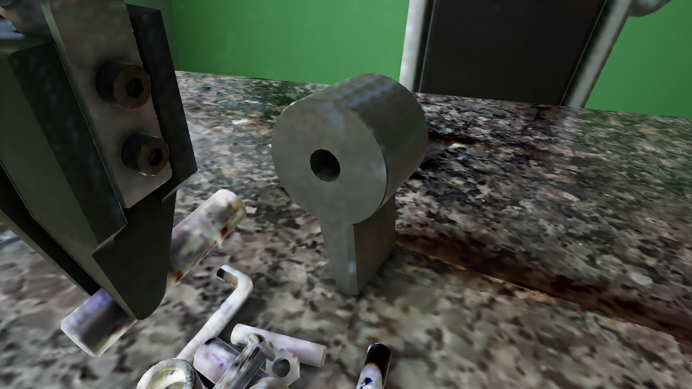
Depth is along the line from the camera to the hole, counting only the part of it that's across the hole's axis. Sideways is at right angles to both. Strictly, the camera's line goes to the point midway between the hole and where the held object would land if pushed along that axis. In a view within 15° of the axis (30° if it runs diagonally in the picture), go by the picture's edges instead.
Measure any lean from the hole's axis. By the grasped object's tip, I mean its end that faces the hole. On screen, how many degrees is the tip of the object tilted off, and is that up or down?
8.0°, up

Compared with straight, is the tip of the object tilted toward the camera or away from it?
The tip is tilted 7.7° toward the camera.

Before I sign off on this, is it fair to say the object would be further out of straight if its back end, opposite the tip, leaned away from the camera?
Yes

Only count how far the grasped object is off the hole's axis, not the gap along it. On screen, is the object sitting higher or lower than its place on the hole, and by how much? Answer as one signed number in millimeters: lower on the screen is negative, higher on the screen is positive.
+5.9 mm

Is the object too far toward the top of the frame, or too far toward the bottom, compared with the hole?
Too far toward the top
